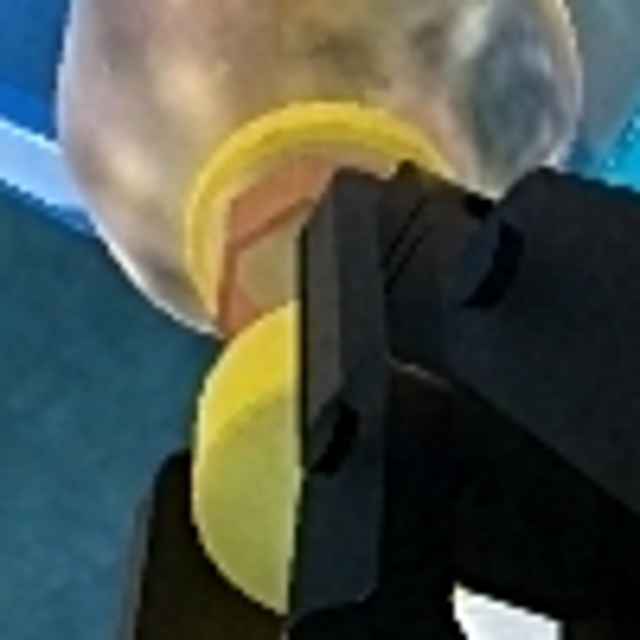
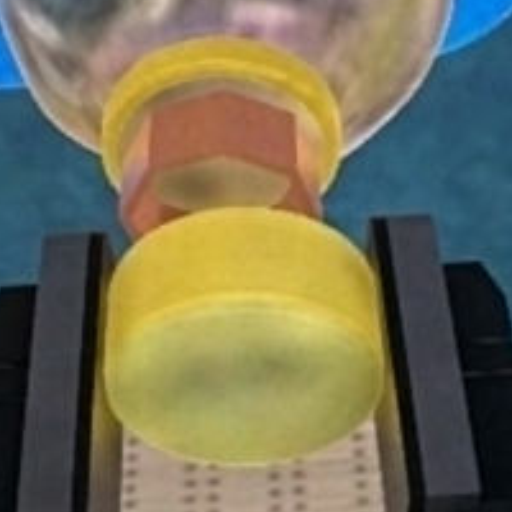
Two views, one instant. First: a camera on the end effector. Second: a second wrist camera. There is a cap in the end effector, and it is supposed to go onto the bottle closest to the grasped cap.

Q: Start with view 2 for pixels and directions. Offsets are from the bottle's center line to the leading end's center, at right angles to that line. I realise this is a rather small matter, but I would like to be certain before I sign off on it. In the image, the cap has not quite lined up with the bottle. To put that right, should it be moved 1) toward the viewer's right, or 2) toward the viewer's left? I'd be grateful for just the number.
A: 2
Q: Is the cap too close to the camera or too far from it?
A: Too close
